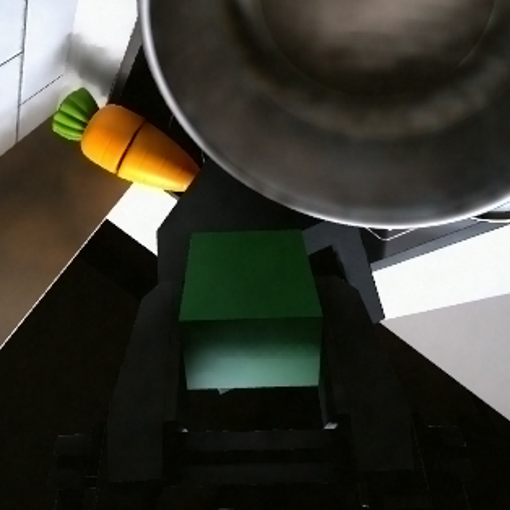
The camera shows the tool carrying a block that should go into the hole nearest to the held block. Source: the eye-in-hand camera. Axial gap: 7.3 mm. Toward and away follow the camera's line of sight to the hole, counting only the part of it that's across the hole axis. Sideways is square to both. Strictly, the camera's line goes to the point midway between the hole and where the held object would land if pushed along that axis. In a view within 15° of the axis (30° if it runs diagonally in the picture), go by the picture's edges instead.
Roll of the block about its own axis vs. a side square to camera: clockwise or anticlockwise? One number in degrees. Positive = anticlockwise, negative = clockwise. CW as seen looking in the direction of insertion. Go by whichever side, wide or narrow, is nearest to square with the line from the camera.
-1
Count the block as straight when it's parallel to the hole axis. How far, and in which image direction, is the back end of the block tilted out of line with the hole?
11° to the left
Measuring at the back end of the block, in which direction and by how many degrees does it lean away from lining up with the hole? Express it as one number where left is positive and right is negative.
+11°
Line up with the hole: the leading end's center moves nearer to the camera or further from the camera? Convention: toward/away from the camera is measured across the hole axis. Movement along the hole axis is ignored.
Further
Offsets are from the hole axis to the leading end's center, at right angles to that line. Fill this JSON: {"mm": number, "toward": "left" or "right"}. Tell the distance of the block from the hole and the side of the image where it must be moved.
{"mm": 14, "toward": "right"}
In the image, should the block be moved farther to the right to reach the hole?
Yes
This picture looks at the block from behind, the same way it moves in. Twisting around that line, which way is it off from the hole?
Clockwise.
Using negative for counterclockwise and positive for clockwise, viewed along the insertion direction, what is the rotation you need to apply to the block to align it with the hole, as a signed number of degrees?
-18°
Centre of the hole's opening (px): (301, 290)
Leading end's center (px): (247, 261)
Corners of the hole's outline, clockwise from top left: (240, 285), (339, 241), (356, 295), (265, 337)
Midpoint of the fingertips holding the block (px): (248, 290)
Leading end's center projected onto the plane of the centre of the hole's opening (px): (242, 248)
